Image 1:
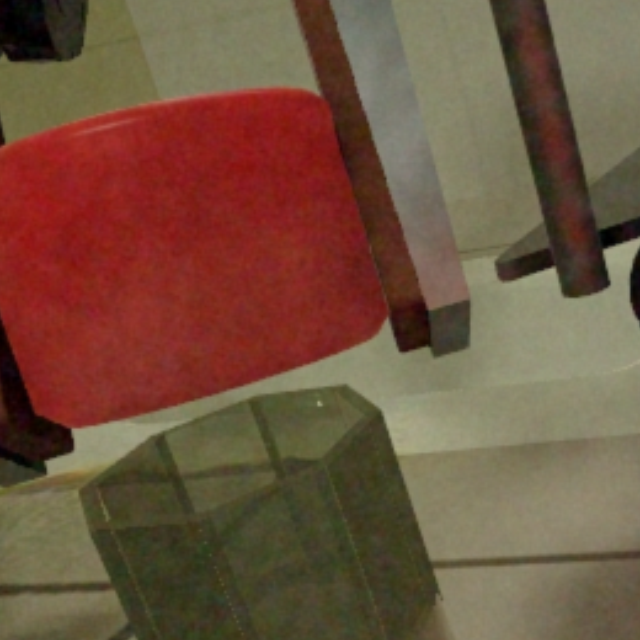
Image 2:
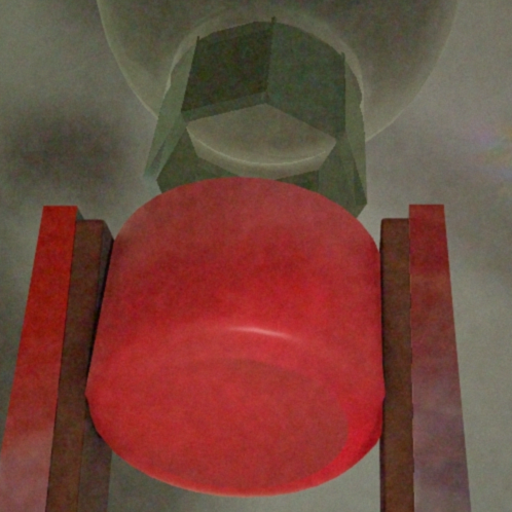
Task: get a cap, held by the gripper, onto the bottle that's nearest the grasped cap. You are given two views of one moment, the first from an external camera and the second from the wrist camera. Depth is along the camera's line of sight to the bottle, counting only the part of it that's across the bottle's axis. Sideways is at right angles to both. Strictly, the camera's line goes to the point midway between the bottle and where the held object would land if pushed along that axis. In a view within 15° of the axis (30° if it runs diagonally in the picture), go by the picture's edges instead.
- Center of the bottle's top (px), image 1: (231, 449)
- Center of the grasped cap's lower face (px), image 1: (230, 376)
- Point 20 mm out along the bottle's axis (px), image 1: (146, 226)
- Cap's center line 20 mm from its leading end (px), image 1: (159, 160)
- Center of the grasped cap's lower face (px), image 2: (247, 263)
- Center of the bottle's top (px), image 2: (255, 190)
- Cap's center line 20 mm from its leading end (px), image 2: (236, 404)
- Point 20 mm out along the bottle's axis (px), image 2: (244, 295)
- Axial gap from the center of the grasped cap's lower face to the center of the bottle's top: 4.2 mm
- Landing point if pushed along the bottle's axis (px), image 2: (250, 242)
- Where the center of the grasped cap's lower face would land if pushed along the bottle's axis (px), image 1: (245, 417)
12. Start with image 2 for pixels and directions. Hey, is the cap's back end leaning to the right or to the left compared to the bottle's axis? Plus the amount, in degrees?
Right, 1.1°
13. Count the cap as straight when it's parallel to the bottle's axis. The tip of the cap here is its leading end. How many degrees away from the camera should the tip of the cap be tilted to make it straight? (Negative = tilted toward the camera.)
11.6°
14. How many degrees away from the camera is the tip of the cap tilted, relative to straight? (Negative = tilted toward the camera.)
-11.6°
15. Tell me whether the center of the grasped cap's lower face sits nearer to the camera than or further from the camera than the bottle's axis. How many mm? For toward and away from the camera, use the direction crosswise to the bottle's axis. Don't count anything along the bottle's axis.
Further, 7.4 mm
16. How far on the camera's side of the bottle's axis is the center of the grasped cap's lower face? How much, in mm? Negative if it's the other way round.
-7.4
